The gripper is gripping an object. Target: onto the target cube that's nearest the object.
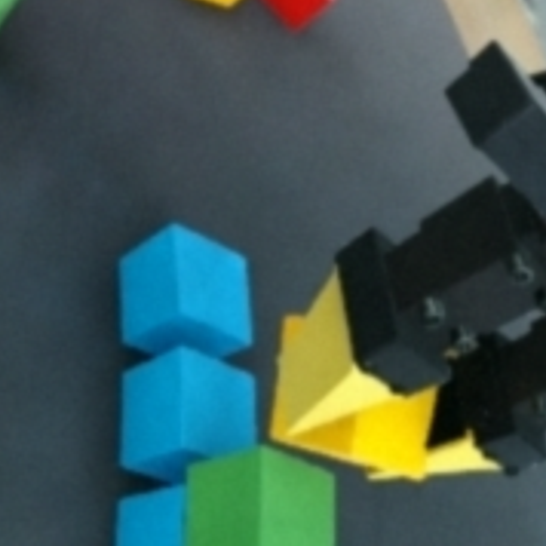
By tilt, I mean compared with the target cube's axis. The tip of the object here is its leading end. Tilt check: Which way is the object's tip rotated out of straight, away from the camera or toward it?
The tip is rotated 11° away from the camera.
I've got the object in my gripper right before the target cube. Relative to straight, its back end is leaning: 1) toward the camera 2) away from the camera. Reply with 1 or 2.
1
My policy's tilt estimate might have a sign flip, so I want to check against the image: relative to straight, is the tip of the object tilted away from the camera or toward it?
The tip is tilted away from the camera.
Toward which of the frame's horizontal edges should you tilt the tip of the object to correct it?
Toward the bottom edge
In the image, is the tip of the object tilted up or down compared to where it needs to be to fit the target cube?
up
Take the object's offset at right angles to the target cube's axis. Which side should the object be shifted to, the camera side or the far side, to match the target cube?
The camera side, 4.2 mm.
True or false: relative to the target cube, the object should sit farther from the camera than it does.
False
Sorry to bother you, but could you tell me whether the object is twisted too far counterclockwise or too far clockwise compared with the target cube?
Counterclockwise
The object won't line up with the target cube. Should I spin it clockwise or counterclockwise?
Spin it 5° clockwise.
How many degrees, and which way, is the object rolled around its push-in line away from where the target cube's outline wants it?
5° counterclockwise.
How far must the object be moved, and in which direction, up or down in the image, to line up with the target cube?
2.8 mm up
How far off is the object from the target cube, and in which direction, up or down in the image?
2.8 mm down
